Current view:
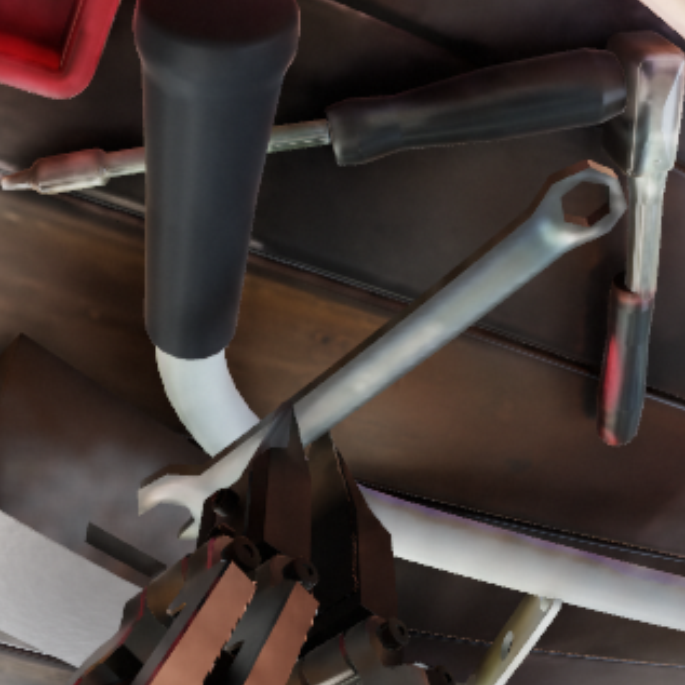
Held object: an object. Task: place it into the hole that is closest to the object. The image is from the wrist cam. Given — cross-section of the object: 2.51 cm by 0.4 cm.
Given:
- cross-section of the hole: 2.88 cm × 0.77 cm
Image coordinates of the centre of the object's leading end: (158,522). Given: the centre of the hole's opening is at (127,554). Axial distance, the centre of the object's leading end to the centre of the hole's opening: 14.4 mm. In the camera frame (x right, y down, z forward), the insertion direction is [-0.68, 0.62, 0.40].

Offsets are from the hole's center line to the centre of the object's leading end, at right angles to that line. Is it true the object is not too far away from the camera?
No
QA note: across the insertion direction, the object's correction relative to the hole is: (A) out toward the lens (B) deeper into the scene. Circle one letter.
A
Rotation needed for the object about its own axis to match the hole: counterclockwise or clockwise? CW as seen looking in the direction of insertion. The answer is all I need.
counterclockwise
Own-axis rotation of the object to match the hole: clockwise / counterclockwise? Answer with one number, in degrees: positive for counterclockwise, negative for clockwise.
7
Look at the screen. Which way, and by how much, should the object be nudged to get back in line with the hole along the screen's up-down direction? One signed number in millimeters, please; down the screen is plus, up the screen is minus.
+1.9 mm
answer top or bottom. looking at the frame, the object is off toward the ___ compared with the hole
top
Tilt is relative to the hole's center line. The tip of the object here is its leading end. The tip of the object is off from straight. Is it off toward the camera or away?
away
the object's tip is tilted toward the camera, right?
no
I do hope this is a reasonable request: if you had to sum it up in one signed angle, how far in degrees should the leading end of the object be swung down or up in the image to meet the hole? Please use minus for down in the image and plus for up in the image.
-2°
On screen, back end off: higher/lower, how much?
Lower, 2°
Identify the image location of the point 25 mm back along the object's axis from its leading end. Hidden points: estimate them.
(215,483)
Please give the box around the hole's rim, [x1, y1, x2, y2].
[85, 521, 167, 585]
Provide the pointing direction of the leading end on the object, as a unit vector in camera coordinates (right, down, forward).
[-0.65, 0.58, 0.50]
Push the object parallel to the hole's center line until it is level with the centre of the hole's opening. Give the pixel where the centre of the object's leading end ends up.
(126,546)
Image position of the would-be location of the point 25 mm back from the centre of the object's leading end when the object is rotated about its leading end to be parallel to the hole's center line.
(218,476)
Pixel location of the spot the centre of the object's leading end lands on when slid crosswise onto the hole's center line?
(159,530)
